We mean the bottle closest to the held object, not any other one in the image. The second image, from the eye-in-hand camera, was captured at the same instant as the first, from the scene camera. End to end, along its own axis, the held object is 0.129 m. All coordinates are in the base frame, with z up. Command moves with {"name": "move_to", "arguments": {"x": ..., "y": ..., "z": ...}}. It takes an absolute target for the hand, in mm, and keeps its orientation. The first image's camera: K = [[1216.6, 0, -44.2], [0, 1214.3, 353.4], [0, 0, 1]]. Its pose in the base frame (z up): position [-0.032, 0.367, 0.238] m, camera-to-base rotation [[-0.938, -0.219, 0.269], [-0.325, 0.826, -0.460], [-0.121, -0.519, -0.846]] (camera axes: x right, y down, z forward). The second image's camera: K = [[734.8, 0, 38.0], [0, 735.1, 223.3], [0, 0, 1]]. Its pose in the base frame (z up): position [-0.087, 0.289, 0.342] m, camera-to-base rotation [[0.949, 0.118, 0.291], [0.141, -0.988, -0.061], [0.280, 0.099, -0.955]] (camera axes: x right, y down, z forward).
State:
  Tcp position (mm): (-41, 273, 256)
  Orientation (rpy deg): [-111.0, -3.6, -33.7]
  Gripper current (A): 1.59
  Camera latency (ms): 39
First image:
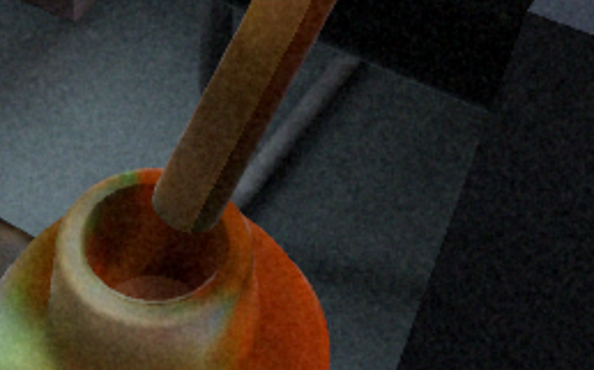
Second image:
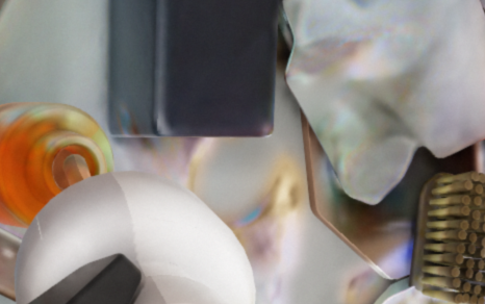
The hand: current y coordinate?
273 mm

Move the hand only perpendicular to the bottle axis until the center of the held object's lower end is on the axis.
{"name": "move_to", "arguments": {"x": -38, "y": 272, "z": 256}}
